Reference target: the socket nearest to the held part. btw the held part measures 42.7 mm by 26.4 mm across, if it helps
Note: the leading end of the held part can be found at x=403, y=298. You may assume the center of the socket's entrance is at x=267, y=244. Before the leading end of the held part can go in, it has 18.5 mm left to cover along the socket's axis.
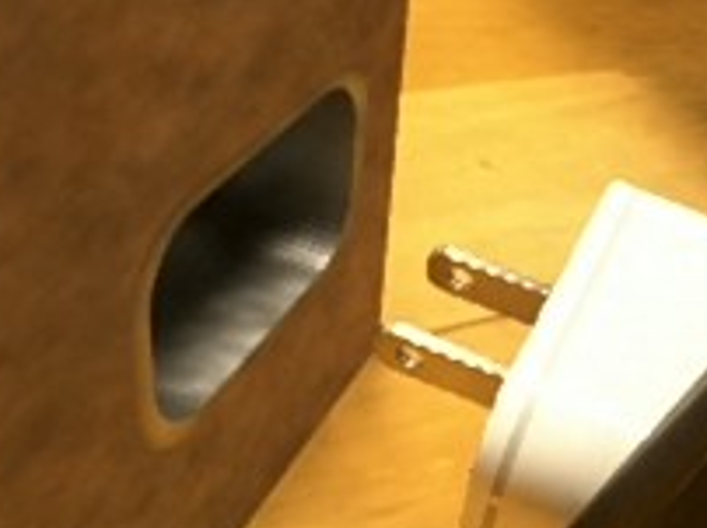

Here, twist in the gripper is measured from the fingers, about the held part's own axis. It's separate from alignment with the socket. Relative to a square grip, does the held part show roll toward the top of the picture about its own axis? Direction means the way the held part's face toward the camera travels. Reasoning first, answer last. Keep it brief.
Across its leading end, its midline runs from x=373, y=343 to x=431, y=257
Square in the fingers, that would run from x=375, y=330 to x=428, y=270
So it's rolled about 16° toward the bottom of the picture
=> No

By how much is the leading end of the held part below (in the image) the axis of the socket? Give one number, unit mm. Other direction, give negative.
+1.0

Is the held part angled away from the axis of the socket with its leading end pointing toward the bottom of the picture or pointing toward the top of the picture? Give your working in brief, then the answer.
Leading end at x=403, y=298
20 mm back along its center line: x=573, y=367
If it were straight, that would be at x=577, y=355
The difference has a component of 12.3 px toward the bottom of the picture
At about 9.27 px/mm, that's 12.3 / 9.27 = 1.3 mm
Its tail end leans asin(1.3 / 20) = 4° that way, so its leading end points toward the top of the picture
=> Up

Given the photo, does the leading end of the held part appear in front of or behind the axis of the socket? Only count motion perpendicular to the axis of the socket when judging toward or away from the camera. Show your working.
Leading end at x=403, y=298, socket at x=267, y=244
Gap along the axis ≈ 18.5 mm
Pushed straight in, it lands at x=245, y=246
Its miss has a component of 19.5 px toward the viewer
Scale that way ≈ 3.72 px/mm
Offset = 19.5 / 3.72 = 5.2 mm
=> In front

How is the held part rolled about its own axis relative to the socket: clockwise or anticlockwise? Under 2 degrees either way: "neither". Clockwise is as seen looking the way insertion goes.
Anticlockwise

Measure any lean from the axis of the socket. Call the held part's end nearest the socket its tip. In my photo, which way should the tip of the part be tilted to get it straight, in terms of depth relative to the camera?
Away from the camera

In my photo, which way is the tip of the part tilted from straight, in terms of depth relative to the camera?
Toward the camera

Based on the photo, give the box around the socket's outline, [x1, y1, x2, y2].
[150, 87, 355, 421]

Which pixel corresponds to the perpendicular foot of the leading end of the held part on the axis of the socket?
x=418, y=294
